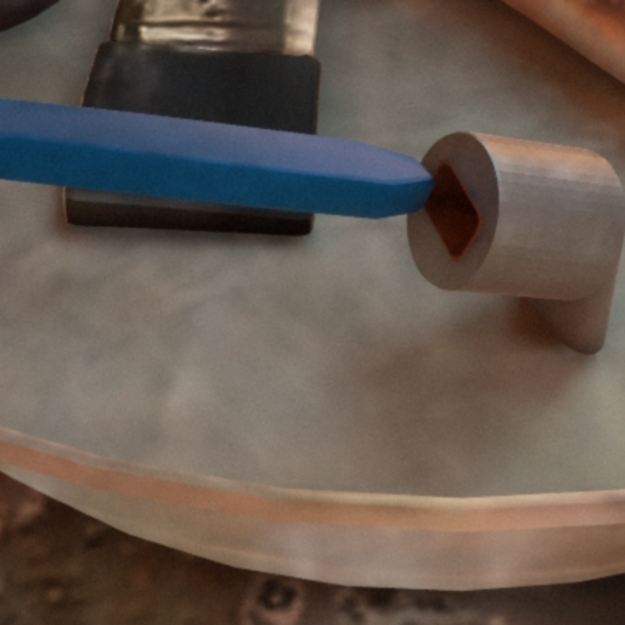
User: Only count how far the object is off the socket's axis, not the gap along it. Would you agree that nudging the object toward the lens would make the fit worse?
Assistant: No
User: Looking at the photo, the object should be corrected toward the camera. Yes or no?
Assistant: Yes
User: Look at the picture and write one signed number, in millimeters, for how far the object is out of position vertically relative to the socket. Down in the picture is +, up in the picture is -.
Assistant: -4.0 mm
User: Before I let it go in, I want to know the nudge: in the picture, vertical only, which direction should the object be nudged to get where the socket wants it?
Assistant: Down
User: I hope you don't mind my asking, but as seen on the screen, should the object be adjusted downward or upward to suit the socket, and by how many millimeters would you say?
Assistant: Downward, 4.0 mm
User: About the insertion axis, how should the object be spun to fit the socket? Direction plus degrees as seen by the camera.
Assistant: CW 7°
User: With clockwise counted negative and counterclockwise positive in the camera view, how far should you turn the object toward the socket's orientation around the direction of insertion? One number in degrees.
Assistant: -7°
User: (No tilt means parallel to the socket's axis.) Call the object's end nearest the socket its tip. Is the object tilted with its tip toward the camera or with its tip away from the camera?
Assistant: It's tilted 7° with its tip away from the camera.
